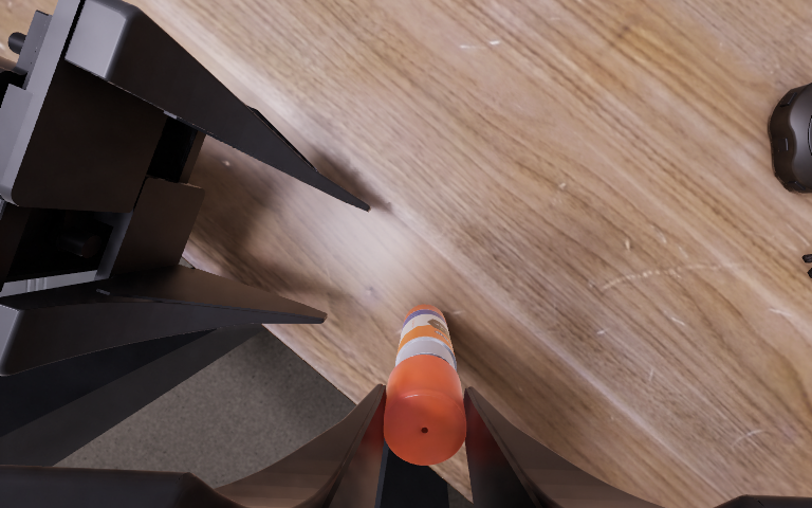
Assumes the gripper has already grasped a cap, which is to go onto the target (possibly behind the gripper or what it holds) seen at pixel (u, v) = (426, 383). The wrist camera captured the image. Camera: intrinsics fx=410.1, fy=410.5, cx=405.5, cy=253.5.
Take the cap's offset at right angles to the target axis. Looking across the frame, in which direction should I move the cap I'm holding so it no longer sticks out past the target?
To the right.
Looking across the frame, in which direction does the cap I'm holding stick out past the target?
To the left.
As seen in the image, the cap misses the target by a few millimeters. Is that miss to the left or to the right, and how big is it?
To the left, 0.8 mm
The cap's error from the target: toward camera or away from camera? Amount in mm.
Toward camera, 1.8 mm.
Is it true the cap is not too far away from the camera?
Yes
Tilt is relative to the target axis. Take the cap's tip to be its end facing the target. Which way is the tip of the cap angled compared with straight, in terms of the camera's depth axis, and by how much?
Toward the camera, 8°
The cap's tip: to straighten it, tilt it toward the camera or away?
Away, by 8°.
